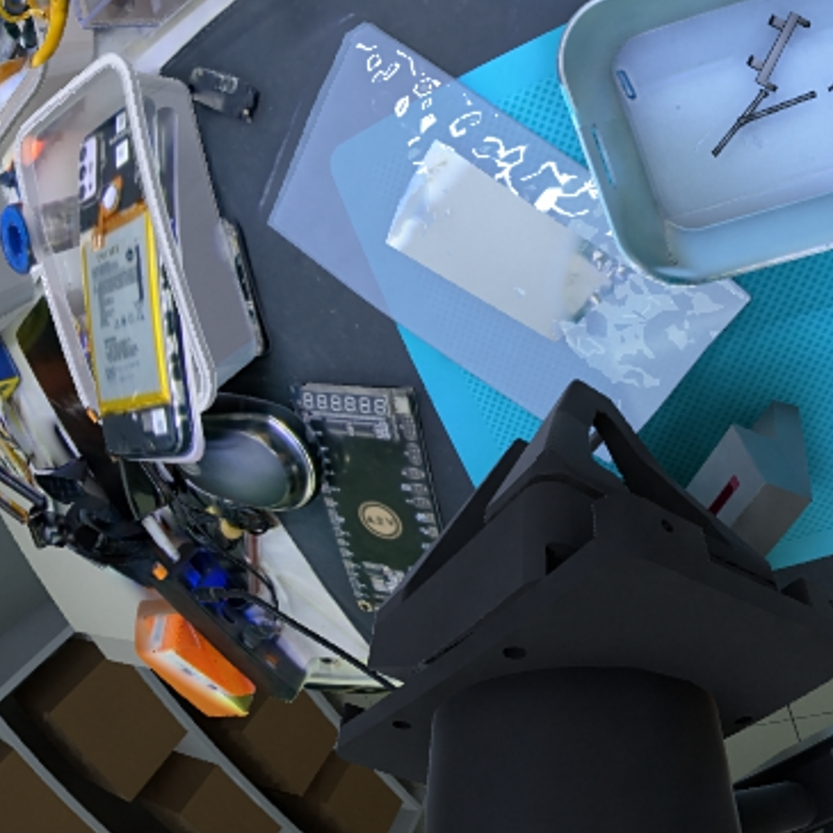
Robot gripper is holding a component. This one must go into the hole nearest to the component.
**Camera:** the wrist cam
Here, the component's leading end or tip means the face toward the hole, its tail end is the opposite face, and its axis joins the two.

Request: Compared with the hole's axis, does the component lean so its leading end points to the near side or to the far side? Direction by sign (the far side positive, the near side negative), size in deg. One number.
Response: 0

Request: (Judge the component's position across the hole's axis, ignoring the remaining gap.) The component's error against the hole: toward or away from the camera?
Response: Away

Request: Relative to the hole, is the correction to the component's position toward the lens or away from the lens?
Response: Toward the lens

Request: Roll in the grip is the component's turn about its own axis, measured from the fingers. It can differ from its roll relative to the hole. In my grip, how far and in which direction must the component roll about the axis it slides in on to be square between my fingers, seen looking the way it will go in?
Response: 5° clockwise

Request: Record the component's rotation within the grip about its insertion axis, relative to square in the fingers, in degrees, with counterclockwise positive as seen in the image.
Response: +5°

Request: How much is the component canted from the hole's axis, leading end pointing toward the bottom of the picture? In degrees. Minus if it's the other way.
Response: 10

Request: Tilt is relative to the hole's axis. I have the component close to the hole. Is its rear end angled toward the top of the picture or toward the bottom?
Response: Top
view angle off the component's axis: 69 degrees

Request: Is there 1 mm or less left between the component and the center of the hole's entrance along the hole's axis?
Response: no
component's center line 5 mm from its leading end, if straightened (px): (590, 454)
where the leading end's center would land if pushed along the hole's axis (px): (691, 492)

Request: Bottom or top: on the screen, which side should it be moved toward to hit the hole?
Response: bottom

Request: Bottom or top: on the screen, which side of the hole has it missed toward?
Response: top
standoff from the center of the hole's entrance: 33.3 mm
